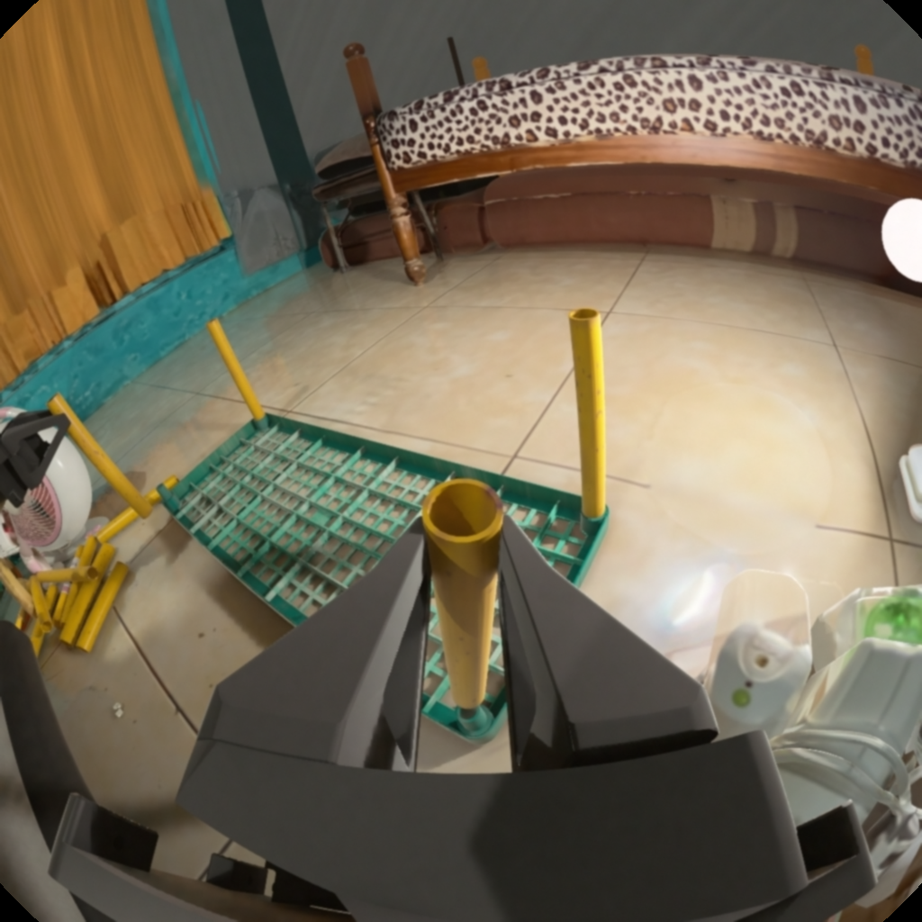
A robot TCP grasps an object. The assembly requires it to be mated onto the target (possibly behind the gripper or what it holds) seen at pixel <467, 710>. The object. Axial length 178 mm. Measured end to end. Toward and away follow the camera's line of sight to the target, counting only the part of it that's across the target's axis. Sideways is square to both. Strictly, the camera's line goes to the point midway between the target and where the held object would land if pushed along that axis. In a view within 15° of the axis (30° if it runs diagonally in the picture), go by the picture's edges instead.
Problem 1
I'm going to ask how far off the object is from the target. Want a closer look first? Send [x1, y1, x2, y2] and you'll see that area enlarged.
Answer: [410, 650, 510, 750]
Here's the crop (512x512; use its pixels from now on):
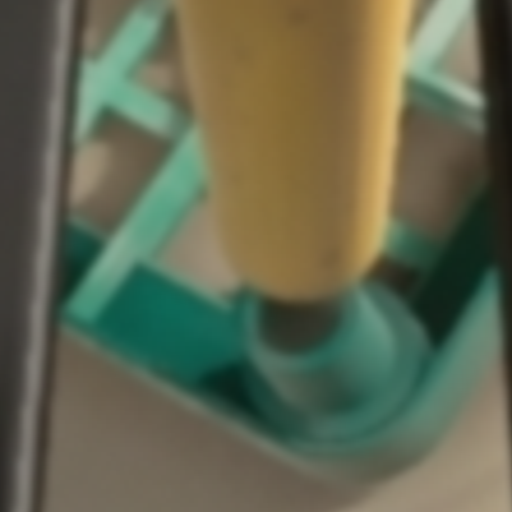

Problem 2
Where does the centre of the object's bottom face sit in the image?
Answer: (299, 222)

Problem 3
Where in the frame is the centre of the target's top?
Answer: (295, 310)

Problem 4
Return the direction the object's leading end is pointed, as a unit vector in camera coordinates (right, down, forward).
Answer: [0.02, 0.71, 0.71]

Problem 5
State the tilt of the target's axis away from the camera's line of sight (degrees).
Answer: 20

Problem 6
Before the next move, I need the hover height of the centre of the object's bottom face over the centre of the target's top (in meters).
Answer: 0.0115

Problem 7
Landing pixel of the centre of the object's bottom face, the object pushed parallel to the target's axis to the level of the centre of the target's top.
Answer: (319, 251)

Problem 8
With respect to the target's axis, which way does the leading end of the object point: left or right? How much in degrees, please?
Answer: 7 degrees left

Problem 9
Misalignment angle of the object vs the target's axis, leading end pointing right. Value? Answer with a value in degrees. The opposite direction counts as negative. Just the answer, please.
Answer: -7

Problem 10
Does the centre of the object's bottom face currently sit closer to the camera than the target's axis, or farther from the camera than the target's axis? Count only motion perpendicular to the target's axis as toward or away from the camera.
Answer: farther

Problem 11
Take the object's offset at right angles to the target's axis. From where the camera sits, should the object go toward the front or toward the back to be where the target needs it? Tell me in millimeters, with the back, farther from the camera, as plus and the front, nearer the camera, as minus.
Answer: -4.8 mm

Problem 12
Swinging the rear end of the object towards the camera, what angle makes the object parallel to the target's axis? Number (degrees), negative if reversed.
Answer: -10

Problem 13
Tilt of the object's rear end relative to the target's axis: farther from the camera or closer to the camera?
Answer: closer
